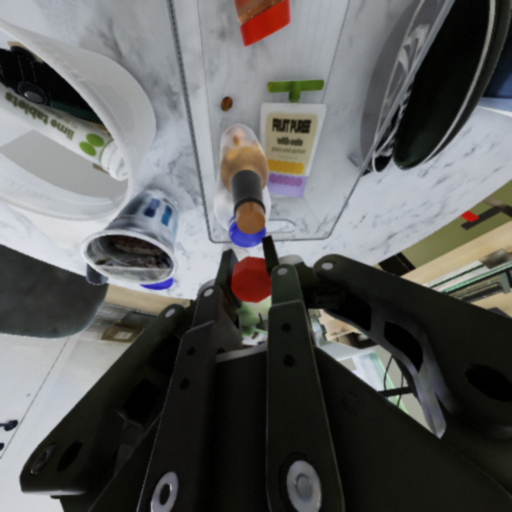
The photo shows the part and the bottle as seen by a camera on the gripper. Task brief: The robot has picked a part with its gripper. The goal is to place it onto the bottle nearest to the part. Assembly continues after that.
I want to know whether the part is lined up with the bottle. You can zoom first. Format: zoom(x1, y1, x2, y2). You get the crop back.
zoom(190, 170, 320, 300)
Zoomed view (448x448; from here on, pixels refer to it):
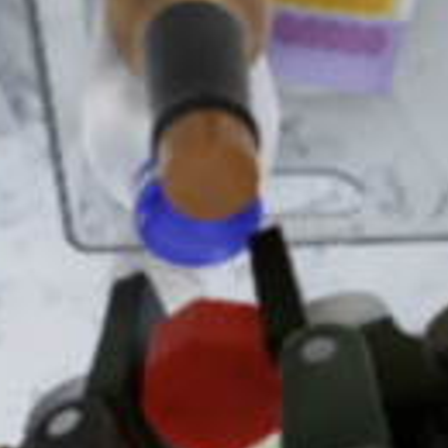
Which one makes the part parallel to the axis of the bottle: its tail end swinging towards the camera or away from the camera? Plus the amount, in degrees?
away, 23°
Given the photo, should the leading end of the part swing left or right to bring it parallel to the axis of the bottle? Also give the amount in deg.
left, 5°
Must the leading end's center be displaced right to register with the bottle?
yes
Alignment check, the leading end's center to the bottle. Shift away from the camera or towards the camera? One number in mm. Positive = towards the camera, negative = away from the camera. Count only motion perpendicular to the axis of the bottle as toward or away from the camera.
11.1
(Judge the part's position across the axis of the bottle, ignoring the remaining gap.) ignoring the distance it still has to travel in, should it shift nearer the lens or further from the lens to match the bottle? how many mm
nearer the lens, 11.1 mm
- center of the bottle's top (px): [211, 183]
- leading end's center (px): [217, 356]
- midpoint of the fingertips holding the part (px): [214, 291]
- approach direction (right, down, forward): [-0.13, -0.74, 0.65]
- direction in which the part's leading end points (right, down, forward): [0.01, -0.44, 0.90]
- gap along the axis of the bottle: 34.6 mm
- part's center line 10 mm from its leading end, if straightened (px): [224, 405]
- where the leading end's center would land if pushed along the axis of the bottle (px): [198, 227]
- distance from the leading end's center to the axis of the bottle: 11.8 mm
